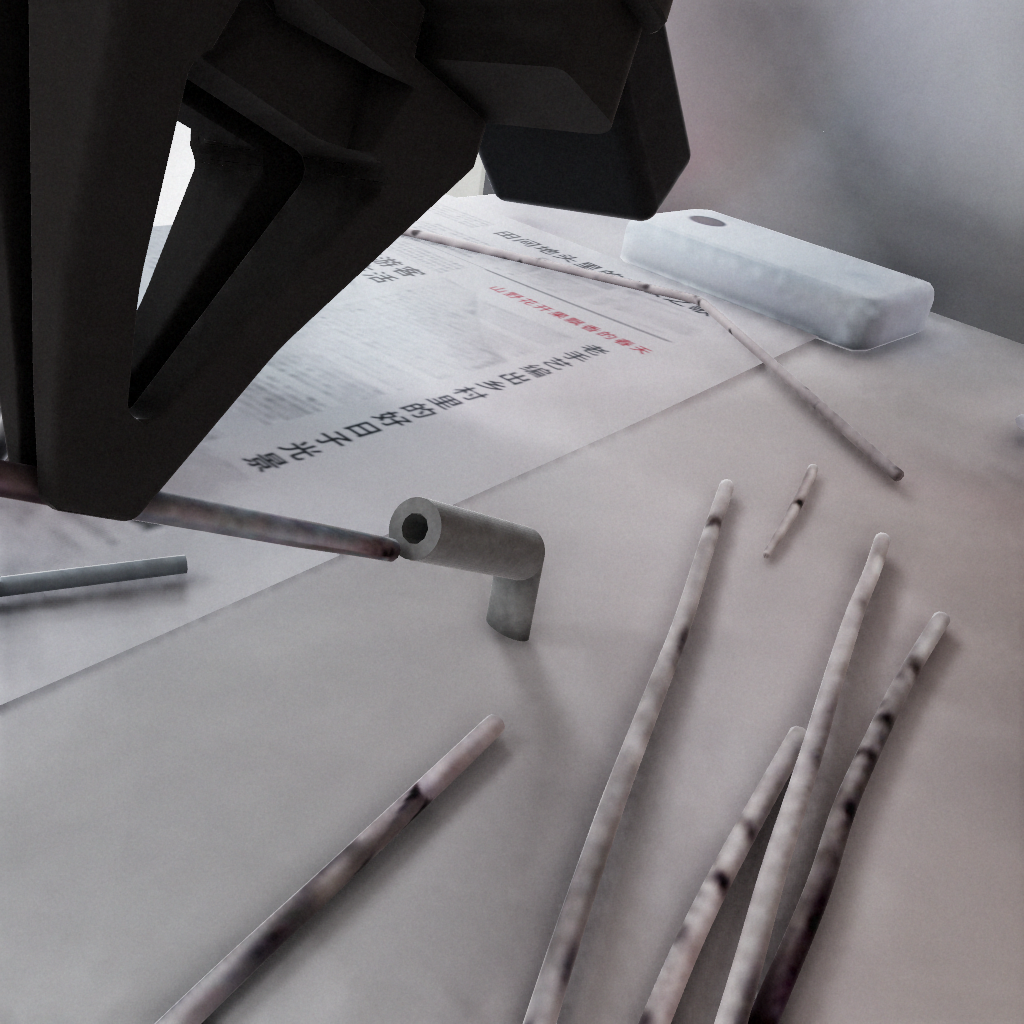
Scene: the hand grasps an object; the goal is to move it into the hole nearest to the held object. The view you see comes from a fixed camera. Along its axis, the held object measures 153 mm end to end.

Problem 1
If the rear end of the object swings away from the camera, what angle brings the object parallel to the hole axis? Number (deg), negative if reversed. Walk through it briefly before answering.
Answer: If it were straight, the object would be seen about 36° from end-on
It's seen about 36° from end-on
Its rear end leans 36 - 36 = 0°
Final answer: 0

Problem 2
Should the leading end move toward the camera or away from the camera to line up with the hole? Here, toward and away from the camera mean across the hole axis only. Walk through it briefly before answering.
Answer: Leading end at [391, 550], hole at [414, 528]
Gap along the axis ≈ 1.6 mm
Pushed straight in, it lands at [395, 551]
Its miss has a component of 13.6 px away from the camera
Scale that way ≈ 4.06 px/mm
Offset = 13.6 / 4.06 = 3.3 mm
Final answer: Toward

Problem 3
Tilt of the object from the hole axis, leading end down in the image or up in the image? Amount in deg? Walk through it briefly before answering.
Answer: Leading end at [391, 550]
50 mm back along its center line: [210, 517]
If it were straight, that would be at [208, 514]
The difference has a component of 2.3 px down in the image
At about 6.28 px/mm, that's 2.3 / 6.28 = 0.4 mm
Its rear end leans asin(0.4 / 50) = 0° that way
Final answer: 0°

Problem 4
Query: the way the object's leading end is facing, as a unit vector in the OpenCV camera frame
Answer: [0.48, 0.14, 0.87]
